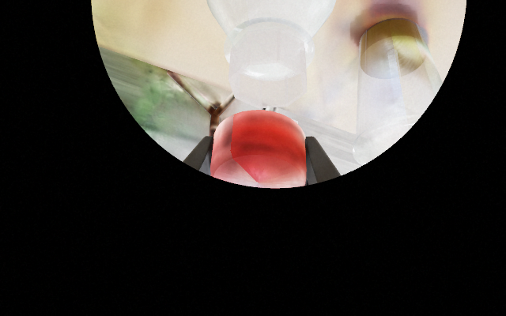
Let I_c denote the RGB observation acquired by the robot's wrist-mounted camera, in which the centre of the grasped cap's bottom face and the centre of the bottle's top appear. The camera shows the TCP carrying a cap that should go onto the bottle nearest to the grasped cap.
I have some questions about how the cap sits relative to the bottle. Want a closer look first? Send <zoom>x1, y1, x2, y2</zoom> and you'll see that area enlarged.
<zoom>140, 30, 360, 250</zoom>
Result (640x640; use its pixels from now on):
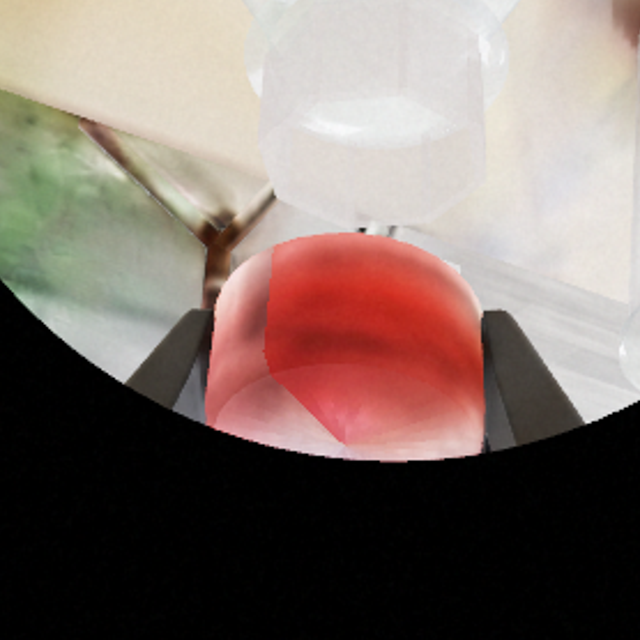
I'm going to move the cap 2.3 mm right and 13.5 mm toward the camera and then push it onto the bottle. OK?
Not yet. Tilt the cap's back end 10.2° away from the camera, pivoting on its leading end. Then make that move, and slide it straight on.
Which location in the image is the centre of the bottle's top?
[372, 163]
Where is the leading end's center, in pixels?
[349, 327]
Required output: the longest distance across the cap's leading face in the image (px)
268 px
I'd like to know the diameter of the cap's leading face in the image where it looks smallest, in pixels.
174 px
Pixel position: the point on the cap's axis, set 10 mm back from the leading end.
[347, 394]
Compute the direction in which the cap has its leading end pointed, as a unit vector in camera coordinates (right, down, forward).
[0.03, -0.79, 0.61]
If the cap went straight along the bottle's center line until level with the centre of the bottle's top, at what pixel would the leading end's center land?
[352, 229]
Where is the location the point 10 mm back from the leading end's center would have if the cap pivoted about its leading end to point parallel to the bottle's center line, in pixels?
[346, 402]
